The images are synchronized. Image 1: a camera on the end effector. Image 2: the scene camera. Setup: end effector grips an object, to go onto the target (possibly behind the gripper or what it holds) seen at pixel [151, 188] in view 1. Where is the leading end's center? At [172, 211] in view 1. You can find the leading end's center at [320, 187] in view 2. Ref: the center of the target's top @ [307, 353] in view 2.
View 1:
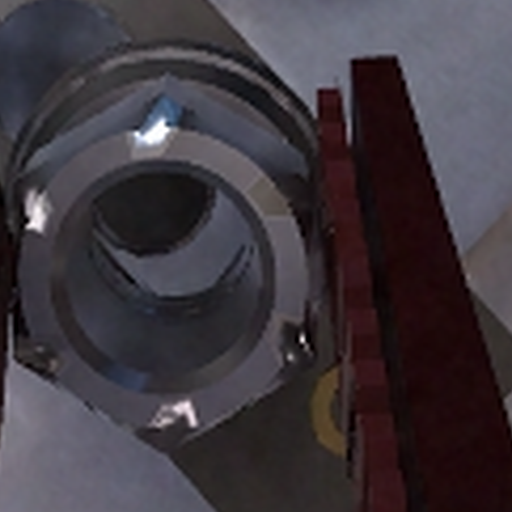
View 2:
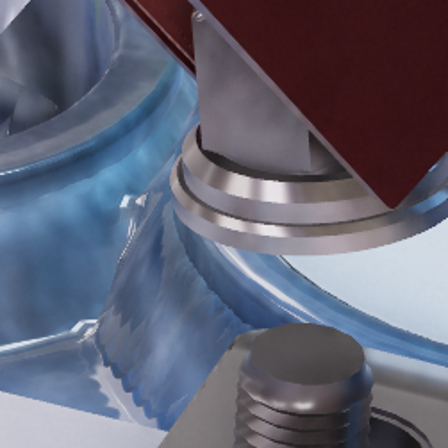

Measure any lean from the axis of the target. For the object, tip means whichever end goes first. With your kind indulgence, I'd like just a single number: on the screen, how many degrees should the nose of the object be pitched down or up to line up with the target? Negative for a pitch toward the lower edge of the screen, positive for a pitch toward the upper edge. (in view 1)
-4°
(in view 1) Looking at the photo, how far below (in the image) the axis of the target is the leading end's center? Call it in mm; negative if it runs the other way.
-0.1
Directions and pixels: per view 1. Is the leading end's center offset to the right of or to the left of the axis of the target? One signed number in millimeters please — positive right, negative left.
0.1
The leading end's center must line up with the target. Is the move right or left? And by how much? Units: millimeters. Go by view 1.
left, 0.1 mm
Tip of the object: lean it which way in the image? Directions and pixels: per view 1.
Left
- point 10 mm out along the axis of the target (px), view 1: [160, 199]
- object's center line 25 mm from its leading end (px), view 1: [162, 276]
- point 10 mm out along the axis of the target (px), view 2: [312, 275]
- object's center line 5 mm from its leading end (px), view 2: [317, 145]
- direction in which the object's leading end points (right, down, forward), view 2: [0.11, 0.90, 0.42]
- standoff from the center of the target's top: 21.2 mm
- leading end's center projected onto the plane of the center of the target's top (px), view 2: [308, 353]
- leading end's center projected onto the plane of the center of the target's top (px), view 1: [152, 187]
